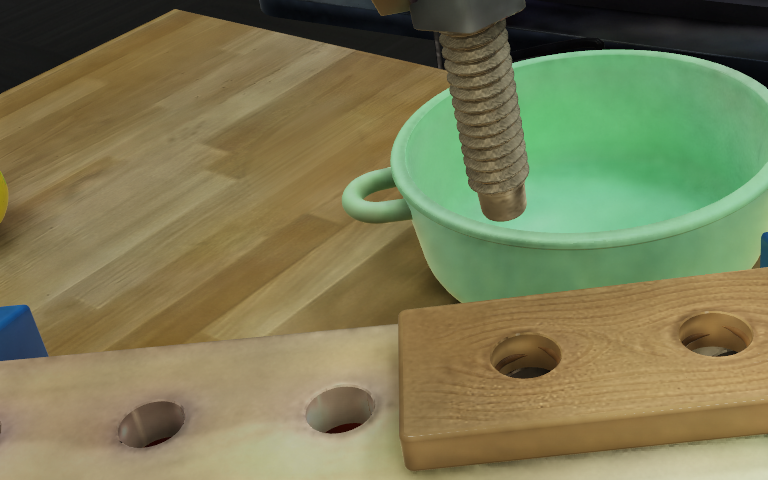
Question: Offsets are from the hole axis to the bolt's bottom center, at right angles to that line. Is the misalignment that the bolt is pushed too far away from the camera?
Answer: Yes
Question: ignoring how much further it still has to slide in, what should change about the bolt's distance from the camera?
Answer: make it closer
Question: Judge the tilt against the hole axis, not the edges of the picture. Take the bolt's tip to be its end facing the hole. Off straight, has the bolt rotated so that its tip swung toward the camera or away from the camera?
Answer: Away from the camera
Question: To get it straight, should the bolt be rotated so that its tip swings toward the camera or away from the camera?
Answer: Toward the camera
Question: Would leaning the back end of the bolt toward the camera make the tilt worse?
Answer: Yes
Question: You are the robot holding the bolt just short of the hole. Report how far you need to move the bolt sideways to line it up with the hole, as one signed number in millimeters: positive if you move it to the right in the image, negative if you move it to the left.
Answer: +1.1 mm
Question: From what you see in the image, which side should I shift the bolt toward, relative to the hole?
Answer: The right
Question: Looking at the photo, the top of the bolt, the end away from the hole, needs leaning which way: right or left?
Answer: right
